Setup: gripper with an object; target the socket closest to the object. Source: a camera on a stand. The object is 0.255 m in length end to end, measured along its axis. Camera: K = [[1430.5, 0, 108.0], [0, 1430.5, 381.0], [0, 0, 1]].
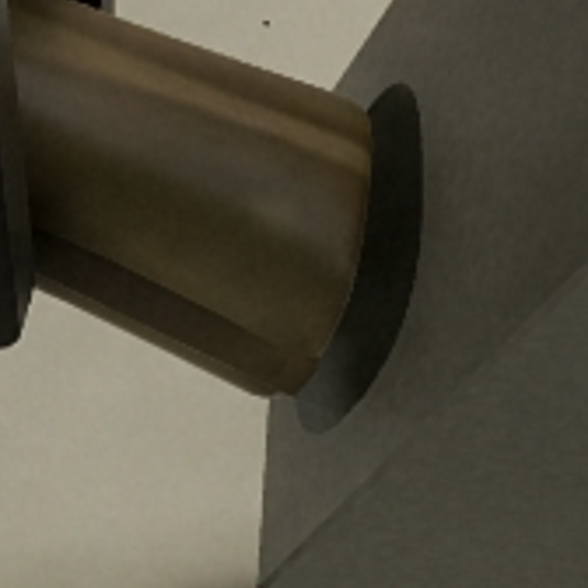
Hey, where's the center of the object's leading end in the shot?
(325, 254)
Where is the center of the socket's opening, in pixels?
(354, 255)
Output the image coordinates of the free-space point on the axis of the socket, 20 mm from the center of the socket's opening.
(169, 192)
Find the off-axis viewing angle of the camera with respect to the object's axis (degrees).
74
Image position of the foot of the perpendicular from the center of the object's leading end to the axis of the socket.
(315, 242)
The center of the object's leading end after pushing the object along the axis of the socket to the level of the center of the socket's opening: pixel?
(364, 267)
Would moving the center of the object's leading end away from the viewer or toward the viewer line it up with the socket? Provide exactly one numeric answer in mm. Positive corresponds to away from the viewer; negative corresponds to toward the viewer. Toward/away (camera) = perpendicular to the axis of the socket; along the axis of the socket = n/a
4.0
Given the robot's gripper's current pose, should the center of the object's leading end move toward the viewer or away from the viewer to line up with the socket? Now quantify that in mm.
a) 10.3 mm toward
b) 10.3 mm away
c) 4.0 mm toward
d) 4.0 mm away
d
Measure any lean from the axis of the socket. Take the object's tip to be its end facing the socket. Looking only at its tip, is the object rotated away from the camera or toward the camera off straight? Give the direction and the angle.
Toward the camera, 2°
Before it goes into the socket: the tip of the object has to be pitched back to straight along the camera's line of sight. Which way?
Away from the lens
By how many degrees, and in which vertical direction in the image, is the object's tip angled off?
4° down
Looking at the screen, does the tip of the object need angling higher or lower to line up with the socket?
Higher
